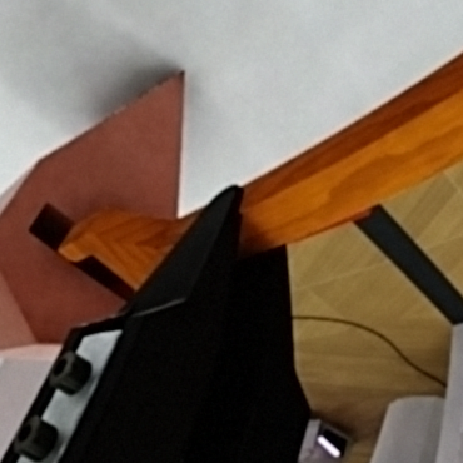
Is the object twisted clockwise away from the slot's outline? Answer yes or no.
Yes
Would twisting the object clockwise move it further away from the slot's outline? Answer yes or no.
Yes
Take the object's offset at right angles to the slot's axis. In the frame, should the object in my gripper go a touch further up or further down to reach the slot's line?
up
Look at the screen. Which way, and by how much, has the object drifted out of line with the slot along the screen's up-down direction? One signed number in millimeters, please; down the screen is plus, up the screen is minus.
+8.1 mm
